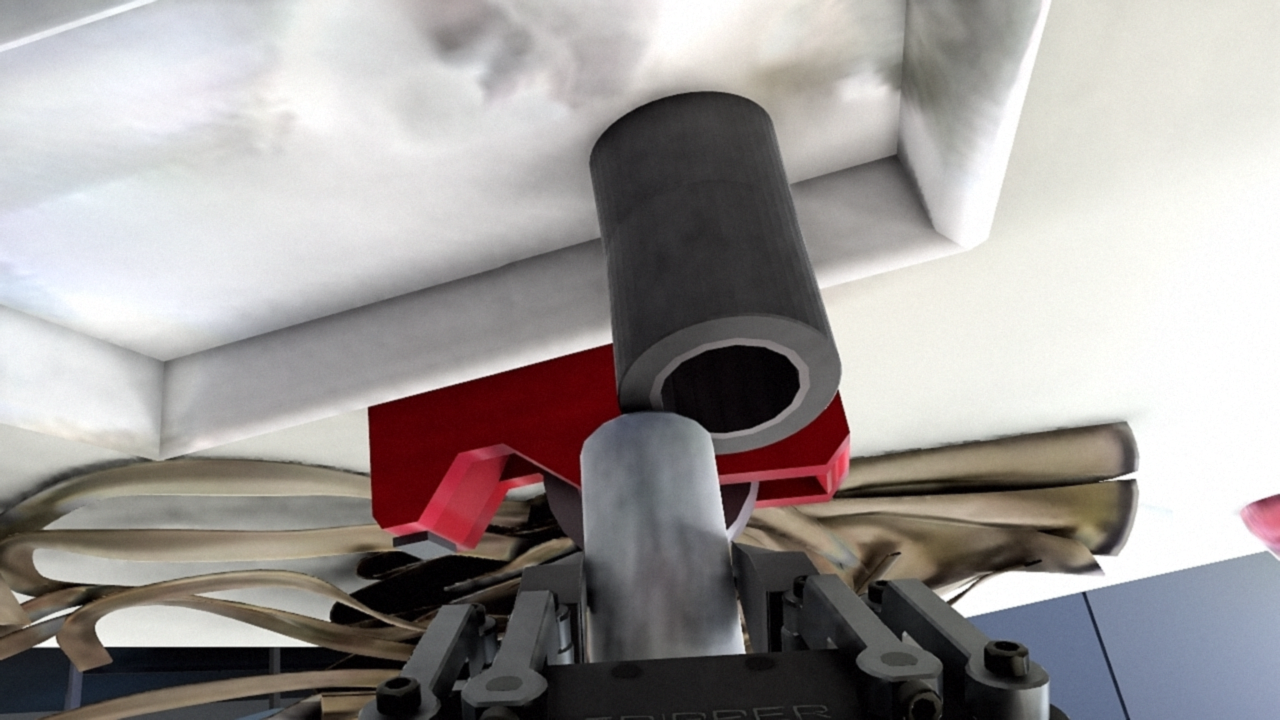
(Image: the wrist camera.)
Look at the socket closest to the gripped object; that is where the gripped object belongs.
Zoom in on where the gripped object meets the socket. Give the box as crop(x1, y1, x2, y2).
crop(350, 190, 880, 720)
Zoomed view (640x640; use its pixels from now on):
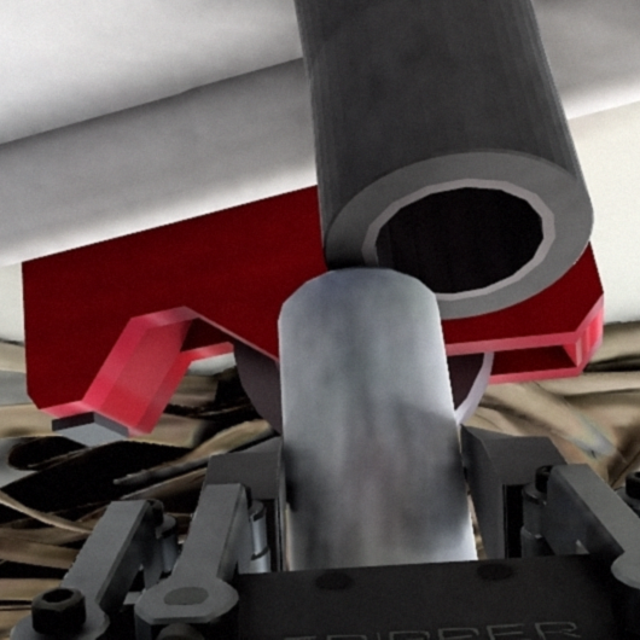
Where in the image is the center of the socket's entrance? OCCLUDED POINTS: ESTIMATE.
(458, 243)
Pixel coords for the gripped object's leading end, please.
(357, 307)
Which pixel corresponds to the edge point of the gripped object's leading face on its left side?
(281, 317)
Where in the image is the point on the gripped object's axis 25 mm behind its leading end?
(367, 406)
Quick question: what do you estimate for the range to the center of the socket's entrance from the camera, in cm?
23.7 cm
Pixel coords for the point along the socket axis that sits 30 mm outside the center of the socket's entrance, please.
(481, 362)
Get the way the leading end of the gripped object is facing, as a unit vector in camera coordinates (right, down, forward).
[-0.08, -0.78, 0.62]
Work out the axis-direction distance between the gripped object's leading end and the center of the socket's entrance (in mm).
2.3
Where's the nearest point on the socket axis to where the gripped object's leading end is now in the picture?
(460, 252)
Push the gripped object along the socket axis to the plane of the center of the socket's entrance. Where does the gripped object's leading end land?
(356, 298)
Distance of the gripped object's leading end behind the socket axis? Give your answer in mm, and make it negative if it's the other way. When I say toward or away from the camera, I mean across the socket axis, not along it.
14.9
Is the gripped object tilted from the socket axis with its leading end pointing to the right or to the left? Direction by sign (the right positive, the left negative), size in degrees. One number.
0.4
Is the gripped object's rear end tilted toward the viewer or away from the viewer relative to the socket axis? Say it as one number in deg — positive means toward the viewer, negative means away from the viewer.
-1.5
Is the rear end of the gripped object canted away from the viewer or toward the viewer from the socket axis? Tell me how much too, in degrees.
1.5 deg away
